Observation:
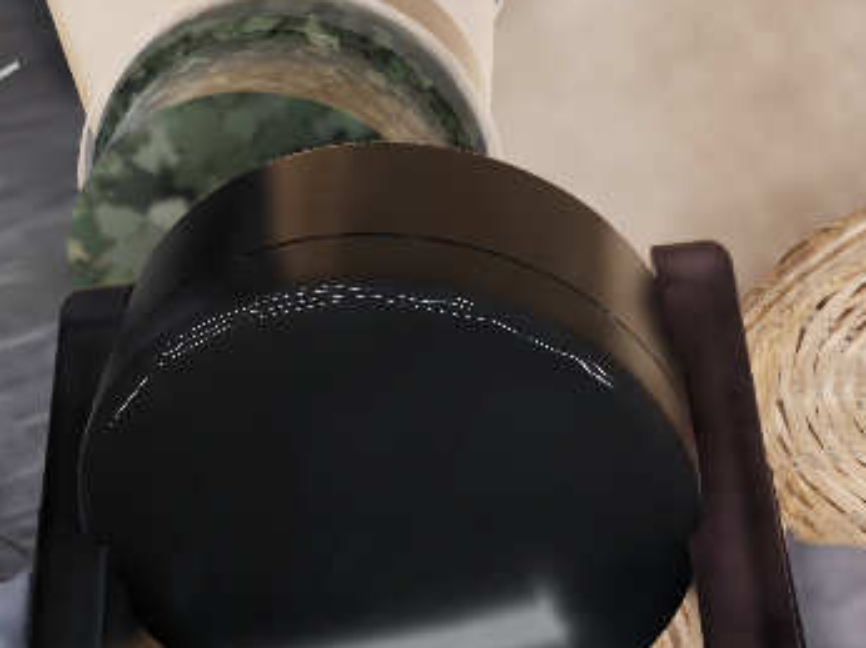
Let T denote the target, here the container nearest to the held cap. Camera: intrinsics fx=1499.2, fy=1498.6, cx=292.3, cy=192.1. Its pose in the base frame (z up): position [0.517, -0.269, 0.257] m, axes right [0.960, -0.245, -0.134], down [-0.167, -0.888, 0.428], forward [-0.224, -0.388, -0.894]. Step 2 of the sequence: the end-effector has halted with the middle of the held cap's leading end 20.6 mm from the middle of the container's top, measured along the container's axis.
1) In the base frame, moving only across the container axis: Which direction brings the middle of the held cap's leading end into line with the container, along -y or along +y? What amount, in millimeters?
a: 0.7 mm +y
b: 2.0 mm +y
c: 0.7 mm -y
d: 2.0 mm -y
b
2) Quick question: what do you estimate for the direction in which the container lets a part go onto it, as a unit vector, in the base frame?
[0.00, 0.00, -1.00]
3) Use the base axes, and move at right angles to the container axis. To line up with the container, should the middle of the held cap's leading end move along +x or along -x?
-x
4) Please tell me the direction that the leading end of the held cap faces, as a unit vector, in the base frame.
[0.02, 0.12, -0.99]
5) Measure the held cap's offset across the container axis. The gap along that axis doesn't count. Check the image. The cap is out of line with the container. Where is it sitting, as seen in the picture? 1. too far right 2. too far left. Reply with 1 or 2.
1
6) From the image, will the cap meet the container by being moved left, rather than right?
Yes
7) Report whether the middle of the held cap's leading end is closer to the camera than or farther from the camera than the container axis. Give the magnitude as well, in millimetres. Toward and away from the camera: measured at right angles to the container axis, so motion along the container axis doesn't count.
closer, 4.7 mm
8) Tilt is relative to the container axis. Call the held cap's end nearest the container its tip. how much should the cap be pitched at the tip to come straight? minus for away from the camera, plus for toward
-7°
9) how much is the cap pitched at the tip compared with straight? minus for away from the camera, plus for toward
+7°
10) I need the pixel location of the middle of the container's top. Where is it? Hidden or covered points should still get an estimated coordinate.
[261, 276]
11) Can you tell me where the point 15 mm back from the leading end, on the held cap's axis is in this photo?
[385, 496]
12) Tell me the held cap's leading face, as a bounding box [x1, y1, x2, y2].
[125, 139, 680, 573]
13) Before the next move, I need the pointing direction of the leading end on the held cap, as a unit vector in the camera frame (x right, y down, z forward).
[0.12, -0.54, 0.83]
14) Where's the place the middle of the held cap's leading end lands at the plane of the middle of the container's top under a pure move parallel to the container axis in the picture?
[411, 269]
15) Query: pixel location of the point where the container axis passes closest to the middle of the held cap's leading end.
[226, 383]
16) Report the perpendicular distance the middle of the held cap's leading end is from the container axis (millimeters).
15.7 mm
